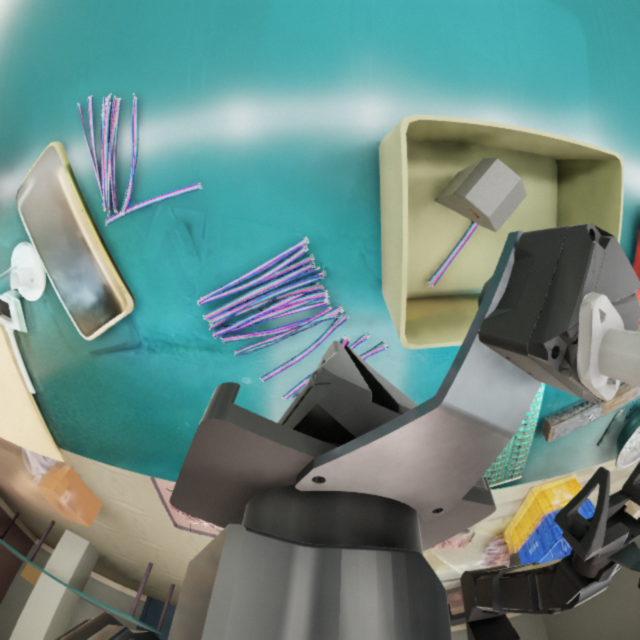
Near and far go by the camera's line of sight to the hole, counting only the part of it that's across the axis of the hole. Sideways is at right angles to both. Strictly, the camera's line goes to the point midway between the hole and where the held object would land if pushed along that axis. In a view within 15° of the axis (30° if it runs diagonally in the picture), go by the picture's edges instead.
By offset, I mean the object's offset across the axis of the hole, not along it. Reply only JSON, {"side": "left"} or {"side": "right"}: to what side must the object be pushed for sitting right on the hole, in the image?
{"side": "right"}
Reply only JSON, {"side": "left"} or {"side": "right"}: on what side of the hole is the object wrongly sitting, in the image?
{"side": "left"}
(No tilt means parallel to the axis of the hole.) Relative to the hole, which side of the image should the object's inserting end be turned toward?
Right
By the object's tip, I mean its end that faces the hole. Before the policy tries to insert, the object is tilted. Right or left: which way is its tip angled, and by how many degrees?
Left, 10 degrees
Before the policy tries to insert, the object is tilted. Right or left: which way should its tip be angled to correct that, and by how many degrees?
Right, 10 degrees
